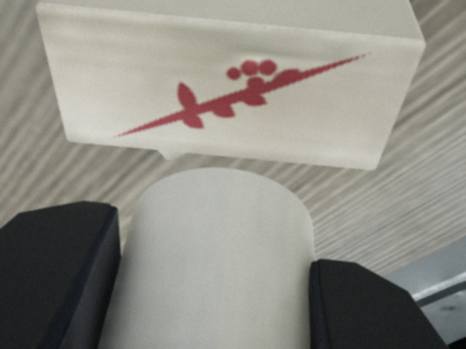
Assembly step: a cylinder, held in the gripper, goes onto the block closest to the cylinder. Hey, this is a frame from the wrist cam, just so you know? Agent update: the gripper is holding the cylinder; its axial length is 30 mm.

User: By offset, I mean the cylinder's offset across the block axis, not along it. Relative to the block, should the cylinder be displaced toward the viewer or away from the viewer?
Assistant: Toward the viewer
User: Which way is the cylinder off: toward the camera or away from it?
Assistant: Away from the camera, 11 mm.
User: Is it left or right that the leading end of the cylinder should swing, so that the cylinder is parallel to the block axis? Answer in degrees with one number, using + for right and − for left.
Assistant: 0
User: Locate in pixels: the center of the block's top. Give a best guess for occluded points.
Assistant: [225, 98]
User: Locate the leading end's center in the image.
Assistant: [222, 229]
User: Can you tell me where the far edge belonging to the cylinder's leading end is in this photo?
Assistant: [216, 277]
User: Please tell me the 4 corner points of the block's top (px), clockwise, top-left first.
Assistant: [31, 3], [429, 41], [376, 172], [65, 143]
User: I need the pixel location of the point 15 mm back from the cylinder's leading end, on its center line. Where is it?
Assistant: [214, 313]
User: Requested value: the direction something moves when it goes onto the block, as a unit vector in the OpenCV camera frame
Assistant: [0.07, -0.72, 0.69]
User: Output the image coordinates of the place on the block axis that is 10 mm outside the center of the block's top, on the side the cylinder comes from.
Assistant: [220, 136]
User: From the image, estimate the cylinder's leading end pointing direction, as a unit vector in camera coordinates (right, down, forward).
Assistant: [0.06, -0.71, 0.70]
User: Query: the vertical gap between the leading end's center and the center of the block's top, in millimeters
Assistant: 20 mm
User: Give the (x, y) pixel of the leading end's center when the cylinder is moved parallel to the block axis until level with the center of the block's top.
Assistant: [231, 145]
